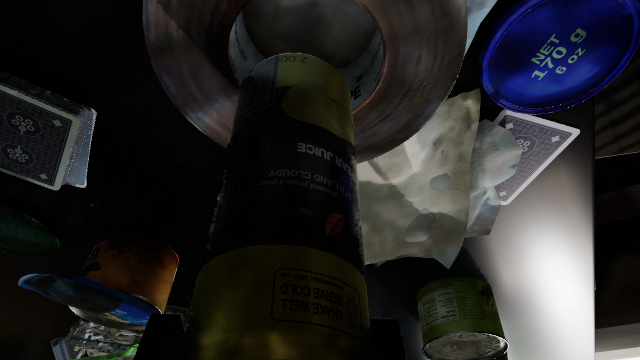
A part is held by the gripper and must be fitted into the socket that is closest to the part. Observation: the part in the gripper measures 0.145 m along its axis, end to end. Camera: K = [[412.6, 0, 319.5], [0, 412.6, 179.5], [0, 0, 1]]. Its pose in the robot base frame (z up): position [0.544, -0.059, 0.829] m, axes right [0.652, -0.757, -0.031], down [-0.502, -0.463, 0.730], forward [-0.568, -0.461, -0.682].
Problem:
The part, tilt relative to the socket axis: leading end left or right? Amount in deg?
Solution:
2 degrees left
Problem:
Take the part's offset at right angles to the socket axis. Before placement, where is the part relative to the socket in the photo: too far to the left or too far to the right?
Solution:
It's too far to the left.
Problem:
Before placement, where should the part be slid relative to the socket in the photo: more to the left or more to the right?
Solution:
It should be slid more to the right.
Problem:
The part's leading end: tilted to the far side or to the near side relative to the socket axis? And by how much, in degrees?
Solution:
0 degrees
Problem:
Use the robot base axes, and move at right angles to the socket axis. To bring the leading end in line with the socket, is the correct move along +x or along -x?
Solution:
+x
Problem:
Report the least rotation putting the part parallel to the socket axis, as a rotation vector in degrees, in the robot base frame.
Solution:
[-2, -1, 0]
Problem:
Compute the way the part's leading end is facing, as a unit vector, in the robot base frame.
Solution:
[-0.01, 0.03, -1.00]
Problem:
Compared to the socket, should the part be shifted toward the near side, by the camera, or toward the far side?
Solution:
Toward the near side, 17 mm.
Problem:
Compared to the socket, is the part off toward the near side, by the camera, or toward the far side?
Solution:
Toward the far side, 17 mm.
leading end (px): (296, 94)
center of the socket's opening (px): (305, 61)
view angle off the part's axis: 36 degrees
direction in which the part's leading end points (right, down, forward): [0.00, -0.74, 0.68]
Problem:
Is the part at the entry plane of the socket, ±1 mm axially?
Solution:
no
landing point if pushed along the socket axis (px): (296, 89)
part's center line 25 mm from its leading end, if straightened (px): (292, 126)
